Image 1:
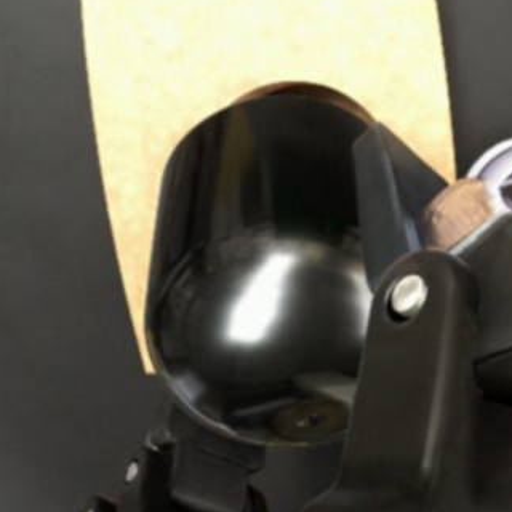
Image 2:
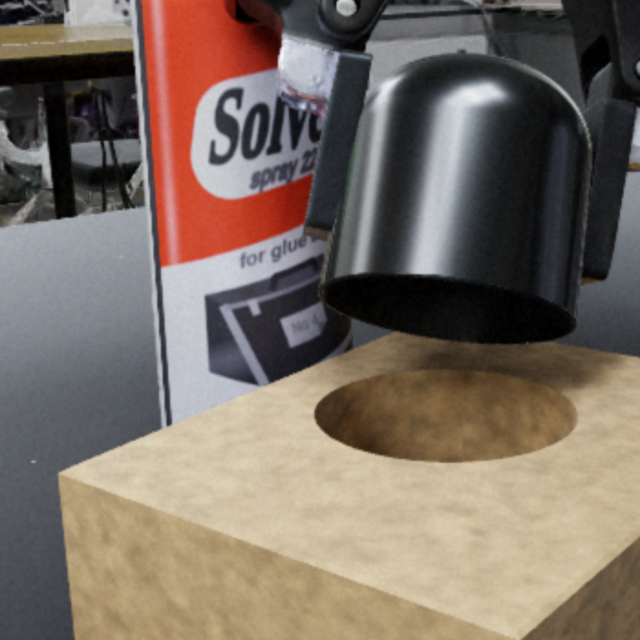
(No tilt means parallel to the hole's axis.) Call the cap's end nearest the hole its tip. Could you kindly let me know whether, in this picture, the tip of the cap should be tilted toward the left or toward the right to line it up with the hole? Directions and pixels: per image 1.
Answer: The tip should be tilted toward the right.
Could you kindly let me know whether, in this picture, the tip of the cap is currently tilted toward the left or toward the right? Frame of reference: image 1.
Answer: The tip is tilted toward the left.
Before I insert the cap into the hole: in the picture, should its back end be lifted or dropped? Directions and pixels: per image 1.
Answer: Lifted
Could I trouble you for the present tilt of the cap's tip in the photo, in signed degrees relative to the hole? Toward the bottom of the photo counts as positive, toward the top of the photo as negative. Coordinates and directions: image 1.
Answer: -27°
